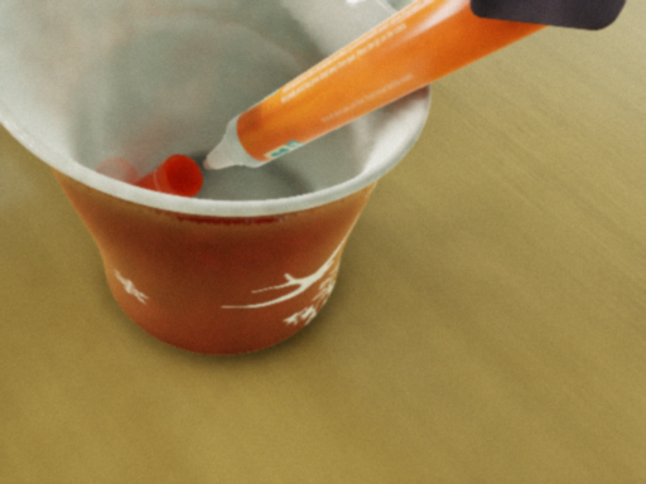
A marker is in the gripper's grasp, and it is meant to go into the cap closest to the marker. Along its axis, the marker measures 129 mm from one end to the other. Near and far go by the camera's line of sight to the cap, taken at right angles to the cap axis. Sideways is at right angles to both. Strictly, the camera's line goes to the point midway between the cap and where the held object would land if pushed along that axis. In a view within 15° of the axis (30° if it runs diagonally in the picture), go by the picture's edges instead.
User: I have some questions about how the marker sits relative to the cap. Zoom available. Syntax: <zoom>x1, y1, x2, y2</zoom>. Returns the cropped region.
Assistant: <zoom>100, 100, 250, 250</zoom>
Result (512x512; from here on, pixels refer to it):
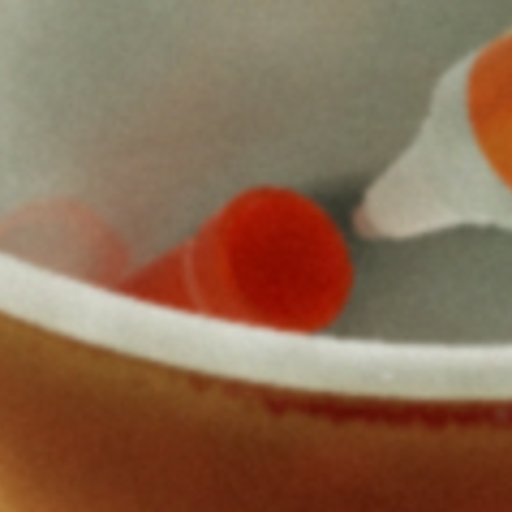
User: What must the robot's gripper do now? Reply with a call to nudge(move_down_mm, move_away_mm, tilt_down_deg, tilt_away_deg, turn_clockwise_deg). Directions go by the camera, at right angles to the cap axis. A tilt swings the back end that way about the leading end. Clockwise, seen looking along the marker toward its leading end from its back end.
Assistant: nudge(-0.1, -9.3, 3, 1, 0)
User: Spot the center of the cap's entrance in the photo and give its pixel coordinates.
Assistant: [286, 260]
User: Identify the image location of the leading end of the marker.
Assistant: [364, 224]
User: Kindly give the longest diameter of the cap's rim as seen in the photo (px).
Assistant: 132 px
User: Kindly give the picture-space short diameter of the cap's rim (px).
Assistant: 105 px
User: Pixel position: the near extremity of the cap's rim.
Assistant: [236, 283]
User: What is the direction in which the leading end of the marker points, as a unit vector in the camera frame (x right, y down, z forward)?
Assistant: [-0.73, 0.17, 0.66]
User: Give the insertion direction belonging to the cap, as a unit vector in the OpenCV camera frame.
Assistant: [-0.76, 0.14, 0.64]
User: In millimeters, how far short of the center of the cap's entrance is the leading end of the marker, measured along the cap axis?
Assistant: 2 mm
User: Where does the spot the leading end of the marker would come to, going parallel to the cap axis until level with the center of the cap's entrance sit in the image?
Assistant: [353, 229]
